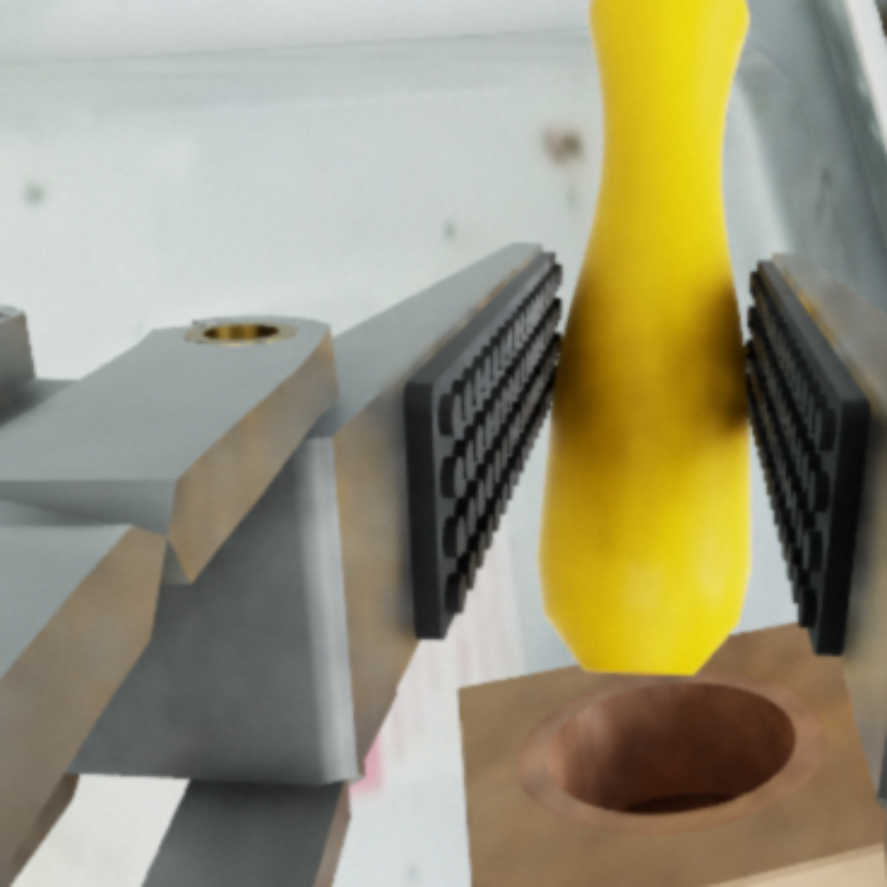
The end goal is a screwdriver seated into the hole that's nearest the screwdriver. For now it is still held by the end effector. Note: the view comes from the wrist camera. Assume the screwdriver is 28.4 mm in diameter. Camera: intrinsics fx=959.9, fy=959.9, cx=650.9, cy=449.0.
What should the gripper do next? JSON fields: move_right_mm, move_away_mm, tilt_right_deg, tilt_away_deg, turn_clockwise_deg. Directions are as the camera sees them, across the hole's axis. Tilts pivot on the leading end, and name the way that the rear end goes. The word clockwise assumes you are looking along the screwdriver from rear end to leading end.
{"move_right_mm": 3.1, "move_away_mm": 1.8, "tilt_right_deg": -8, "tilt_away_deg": -27, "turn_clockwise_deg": 0}

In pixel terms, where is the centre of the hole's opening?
x=670, y=740

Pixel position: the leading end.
x=639, y=673

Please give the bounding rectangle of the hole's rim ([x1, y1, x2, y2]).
[546, 682, 795, 814]

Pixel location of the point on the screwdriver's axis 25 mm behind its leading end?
x=645, y=485

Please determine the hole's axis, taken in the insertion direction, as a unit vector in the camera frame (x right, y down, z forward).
[0.11, 0.97, 0.21]

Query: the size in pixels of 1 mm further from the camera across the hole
3.8

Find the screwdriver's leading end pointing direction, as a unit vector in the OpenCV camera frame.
[-0.03, 0.97, -0.25]

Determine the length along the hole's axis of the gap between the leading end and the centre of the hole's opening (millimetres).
11.0

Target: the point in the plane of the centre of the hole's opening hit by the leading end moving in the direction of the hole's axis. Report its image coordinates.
x=648, y=750

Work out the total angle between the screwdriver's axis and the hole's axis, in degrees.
28
